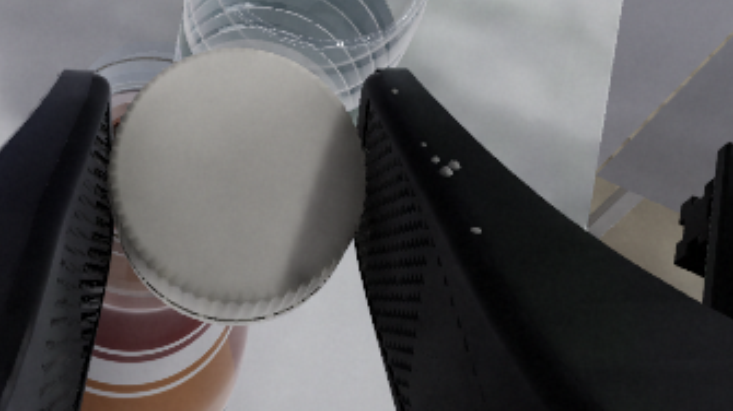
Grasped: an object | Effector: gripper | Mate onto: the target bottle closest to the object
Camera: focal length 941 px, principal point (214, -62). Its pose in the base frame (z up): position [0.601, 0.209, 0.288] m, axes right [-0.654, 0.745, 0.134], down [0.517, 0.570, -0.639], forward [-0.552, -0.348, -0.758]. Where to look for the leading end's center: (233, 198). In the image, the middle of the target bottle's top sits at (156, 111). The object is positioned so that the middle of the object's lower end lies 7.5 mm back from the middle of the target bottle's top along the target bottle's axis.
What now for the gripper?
Swing the object's back end 4° right and 11° farther from the camera, pivoting on its leading end. Move the object 13.4 mm left and 14.1 mm farther from the camera. Then guide it straight on.
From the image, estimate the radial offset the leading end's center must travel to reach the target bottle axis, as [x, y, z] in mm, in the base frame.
[-5.8, -18.6, 0.0]
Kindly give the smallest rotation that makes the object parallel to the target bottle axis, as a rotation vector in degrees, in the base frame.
[2, -12, 0]
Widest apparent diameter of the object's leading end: 241 px
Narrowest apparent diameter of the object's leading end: 236 px
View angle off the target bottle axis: 30°
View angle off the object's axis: 15°
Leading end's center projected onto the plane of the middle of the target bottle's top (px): (225, 221)
